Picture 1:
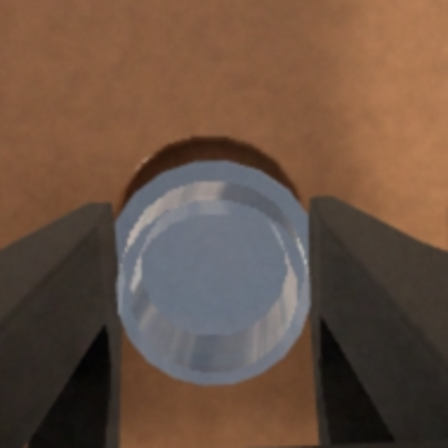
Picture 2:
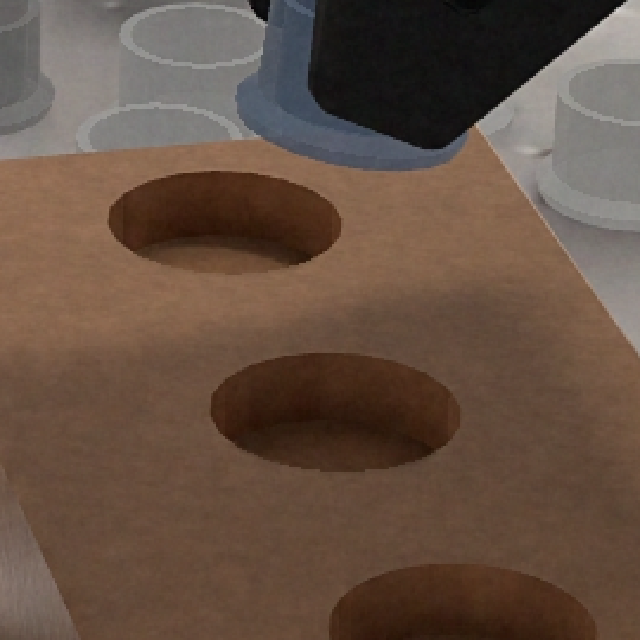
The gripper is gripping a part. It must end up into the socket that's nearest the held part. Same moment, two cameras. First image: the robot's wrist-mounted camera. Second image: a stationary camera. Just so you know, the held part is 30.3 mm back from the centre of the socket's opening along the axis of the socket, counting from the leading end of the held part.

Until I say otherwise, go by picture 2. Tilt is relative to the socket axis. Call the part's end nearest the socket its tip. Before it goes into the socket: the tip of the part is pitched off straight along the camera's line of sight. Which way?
Toward the lens

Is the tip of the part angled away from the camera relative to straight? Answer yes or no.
no

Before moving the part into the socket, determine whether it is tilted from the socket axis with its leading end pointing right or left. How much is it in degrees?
Left, 7°

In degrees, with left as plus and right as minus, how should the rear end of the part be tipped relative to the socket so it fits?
+7°

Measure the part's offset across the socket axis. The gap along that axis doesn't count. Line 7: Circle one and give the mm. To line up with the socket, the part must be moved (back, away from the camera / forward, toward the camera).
Forward, toward the camera, 1.7 mm
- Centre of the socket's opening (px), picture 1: (209, 232)
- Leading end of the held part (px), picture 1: (214, 262)
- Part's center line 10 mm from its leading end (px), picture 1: (214, 286)
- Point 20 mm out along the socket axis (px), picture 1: (203, 246)
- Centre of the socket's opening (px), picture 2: (335, 410)
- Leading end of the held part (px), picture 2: (349, 125)
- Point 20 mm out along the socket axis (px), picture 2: (343, 229)
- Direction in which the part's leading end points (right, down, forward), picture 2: [-0.17, 0.89, 0.42]
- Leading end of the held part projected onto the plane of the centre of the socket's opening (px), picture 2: (338, 402)
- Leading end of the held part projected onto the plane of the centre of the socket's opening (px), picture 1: (222, 237)
